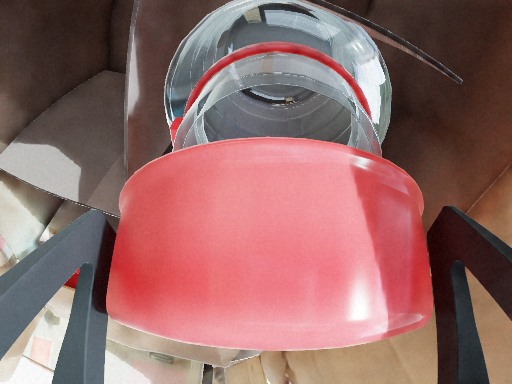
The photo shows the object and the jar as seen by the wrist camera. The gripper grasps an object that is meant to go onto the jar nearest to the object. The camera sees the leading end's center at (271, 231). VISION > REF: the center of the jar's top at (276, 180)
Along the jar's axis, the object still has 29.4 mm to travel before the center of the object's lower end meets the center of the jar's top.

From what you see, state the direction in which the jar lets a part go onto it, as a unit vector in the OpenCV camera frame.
[0.08, -0.67, 0.74]
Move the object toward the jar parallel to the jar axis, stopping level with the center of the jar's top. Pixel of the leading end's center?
(273, 180)
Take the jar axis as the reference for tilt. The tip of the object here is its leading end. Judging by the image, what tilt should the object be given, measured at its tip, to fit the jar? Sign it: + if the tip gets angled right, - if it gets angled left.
2°
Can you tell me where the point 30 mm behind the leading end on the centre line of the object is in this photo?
(269, 312)
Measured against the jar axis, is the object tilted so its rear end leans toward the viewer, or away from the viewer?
away
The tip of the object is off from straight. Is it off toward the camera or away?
toward
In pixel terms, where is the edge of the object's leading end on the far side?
(269, 261)
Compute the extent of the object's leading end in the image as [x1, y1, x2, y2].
[121, 137, 421, 261]
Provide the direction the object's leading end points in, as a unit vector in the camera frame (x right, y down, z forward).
[0.03, -0.89, 0.46]
